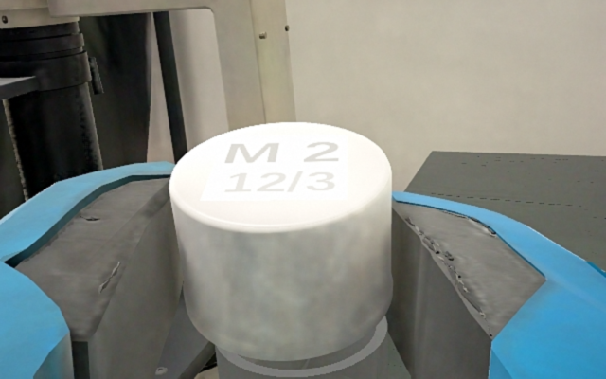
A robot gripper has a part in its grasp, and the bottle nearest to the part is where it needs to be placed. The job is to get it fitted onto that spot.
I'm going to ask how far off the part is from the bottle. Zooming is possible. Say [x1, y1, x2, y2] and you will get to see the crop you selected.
[180, 19, 540, 379]
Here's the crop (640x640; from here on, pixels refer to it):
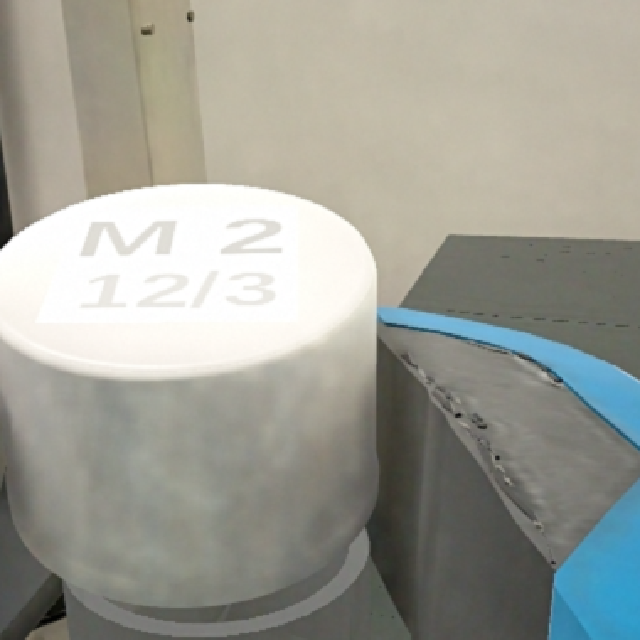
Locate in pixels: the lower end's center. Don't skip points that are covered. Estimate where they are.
(194, 471)
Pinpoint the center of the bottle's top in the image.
(214, 542)
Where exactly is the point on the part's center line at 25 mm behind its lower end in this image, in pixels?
(179, 277)
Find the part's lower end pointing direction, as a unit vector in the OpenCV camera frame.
[0.05, 0.86, 0.51]
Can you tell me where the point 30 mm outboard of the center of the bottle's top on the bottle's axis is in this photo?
(195, 292)
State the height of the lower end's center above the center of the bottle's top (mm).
8.2 mm
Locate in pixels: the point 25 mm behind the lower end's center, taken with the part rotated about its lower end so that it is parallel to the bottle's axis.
(177, 259)
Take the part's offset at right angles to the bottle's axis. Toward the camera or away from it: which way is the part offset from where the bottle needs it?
Away
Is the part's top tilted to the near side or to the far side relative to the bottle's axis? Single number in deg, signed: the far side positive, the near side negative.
-11.1
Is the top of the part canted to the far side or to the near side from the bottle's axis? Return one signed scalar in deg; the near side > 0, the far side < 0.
11.1
